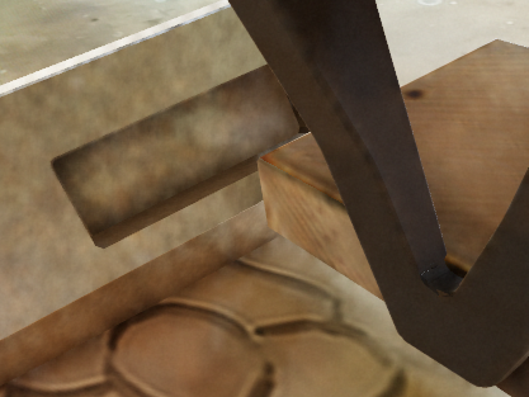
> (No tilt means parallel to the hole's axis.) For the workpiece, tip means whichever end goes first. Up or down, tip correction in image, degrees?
Down 23°

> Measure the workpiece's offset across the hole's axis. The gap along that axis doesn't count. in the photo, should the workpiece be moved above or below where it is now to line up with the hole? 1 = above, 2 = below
2

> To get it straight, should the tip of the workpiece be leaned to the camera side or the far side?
Lean it 7° to the far side.

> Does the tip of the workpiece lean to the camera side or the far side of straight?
It leans to the camera side, by 7°.

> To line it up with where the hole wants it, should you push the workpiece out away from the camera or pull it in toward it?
Pull in

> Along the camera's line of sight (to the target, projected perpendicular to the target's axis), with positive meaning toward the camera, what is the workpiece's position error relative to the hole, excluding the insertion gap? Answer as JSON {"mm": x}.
{"mm": -29}

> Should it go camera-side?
Yes.
